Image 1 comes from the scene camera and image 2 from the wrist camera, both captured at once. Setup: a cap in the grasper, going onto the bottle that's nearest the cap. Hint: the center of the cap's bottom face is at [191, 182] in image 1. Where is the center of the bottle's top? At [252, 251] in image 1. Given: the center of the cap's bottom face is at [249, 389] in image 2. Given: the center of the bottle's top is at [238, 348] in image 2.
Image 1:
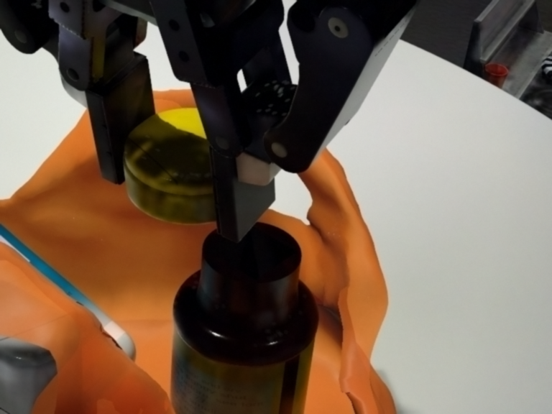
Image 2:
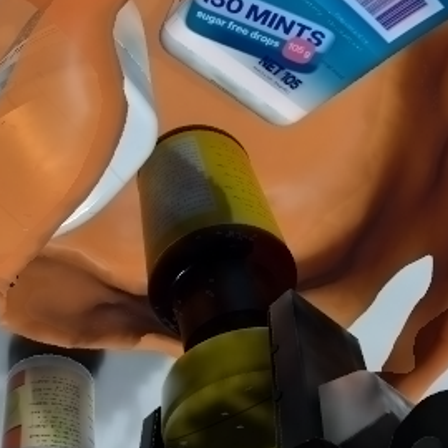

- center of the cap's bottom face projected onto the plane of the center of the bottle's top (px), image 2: [226, 297]

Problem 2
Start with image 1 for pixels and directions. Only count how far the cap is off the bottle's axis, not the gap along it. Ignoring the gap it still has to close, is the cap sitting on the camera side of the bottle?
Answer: Yes

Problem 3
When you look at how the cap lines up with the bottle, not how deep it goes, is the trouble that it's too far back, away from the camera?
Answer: No

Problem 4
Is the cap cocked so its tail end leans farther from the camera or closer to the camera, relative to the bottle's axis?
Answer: closer

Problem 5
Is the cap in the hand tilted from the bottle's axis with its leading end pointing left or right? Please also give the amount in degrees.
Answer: right, 2.3°

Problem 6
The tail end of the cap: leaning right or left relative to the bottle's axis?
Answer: left
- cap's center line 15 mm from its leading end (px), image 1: [191, 143]
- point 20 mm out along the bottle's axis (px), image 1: [257, 201]
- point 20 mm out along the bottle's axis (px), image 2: [252, 403]
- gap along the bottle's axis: 30.0 mm
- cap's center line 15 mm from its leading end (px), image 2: [260, 446]
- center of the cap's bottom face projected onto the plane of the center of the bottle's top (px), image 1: [187, 259]
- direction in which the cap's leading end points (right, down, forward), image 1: [-0.05, 0.77, 0.63]
